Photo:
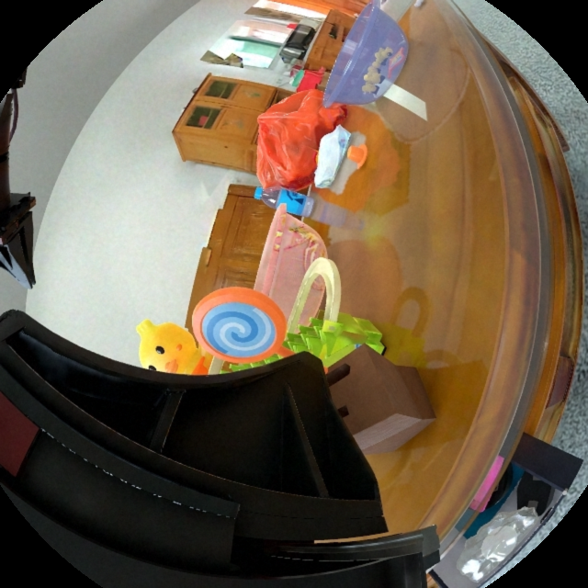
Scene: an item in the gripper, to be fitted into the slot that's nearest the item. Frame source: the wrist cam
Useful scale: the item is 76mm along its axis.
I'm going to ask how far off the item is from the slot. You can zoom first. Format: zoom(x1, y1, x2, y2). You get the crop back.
zoom(150, 230, 400, 480)
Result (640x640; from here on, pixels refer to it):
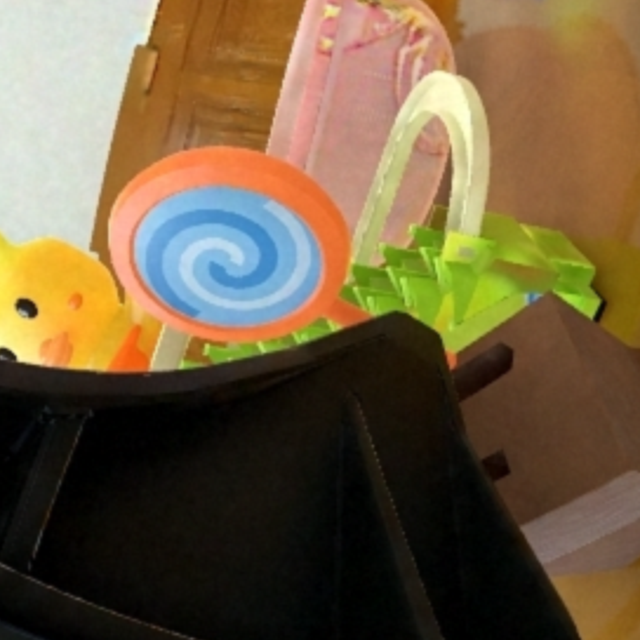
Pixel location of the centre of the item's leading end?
x=452, y=364
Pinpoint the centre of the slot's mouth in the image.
x=467, y=379
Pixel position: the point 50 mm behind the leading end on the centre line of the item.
x=248, y=265
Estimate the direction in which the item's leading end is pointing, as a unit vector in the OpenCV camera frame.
[0.77, 0.49, 0.40]
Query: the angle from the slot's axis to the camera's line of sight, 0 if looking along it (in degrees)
39°
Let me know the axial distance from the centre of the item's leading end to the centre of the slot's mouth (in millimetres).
2.3 mm
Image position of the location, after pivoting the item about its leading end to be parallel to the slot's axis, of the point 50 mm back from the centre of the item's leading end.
x=267, y=276
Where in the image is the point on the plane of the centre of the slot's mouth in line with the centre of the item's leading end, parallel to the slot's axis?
x=458, y=366
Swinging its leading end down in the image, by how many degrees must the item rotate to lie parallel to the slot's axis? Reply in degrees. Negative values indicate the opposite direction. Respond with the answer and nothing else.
0
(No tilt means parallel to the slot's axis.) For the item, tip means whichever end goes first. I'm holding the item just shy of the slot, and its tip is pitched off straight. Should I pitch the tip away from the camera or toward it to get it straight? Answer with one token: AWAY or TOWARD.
AWAY
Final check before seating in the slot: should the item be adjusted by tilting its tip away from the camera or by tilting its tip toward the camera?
It should be adjusted by tilting its tip 10° away from the camera.
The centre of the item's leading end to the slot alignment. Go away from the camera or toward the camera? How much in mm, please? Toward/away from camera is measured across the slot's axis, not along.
toward, 3.7 mm
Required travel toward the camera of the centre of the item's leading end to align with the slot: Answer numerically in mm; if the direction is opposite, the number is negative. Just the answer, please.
+3.7
